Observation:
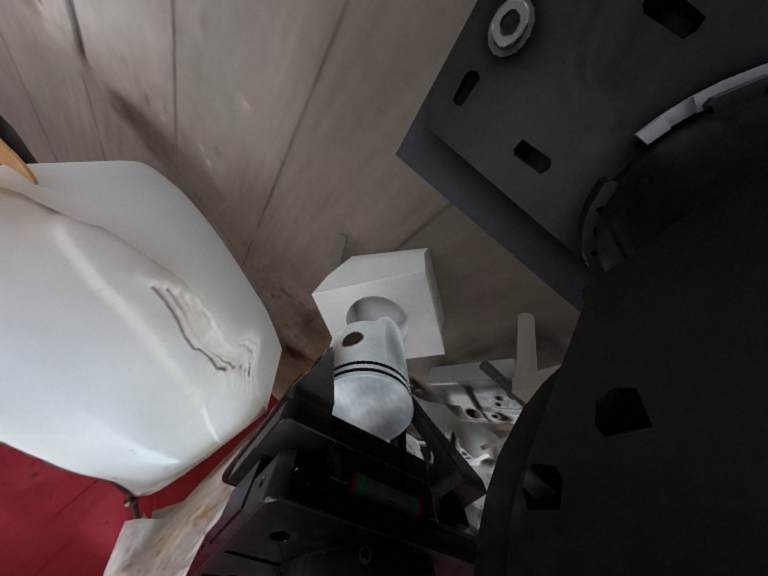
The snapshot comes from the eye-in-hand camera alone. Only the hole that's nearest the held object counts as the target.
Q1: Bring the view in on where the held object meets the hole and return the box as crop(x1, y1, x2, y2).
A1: crop(260, 240, 510, 490)
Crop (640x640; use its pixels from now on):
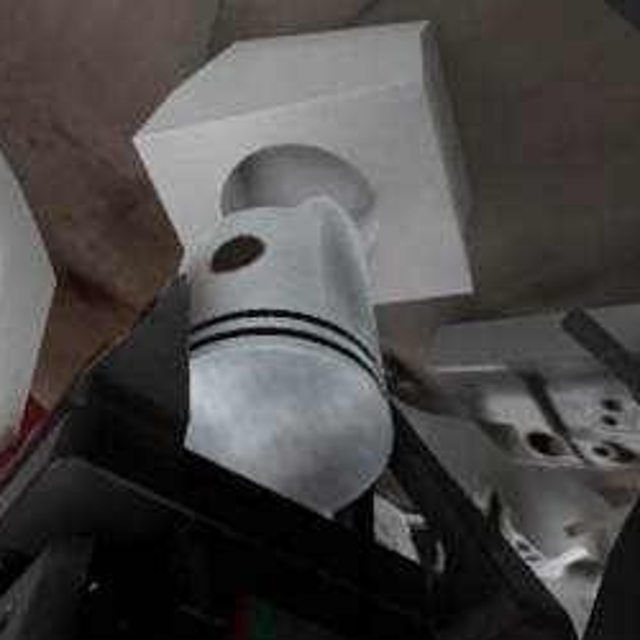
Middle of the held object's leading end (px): [275, 258]
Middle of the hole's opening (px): [298, 214]
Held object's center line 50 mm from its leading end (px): [269, 366]
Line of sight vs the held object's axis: 36.9°
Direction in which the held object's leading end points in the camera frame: [-0.03, -0.41, 0.91]
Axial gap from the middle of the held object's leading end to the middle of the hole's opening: 37.3 mm
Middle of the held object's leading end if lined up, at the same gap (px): [282, 273]
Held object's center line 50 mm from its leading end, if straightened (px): [242, 372]
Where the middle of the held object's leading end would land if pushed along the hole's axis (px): [292, 200]

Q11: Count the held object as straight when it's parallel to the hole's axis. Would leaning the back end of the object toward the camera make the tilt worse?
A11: Yes

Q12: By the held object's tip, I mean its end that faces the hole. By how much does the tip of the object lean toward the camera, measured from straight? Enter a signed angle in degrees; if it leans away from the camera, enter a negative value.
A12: -5.5°

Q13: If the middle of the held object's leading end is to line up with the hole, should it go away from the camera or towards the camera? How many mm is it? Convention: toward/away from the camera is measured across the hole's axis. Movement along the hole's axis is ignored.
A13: Away, 6.1 mm

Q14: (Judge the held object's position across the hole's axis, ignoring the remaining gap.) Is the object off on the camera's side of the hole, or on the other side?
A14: the camera's side

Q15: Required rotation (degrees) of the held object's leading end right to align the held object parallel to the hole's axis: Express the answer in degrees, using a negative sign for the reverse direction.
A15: 8.1
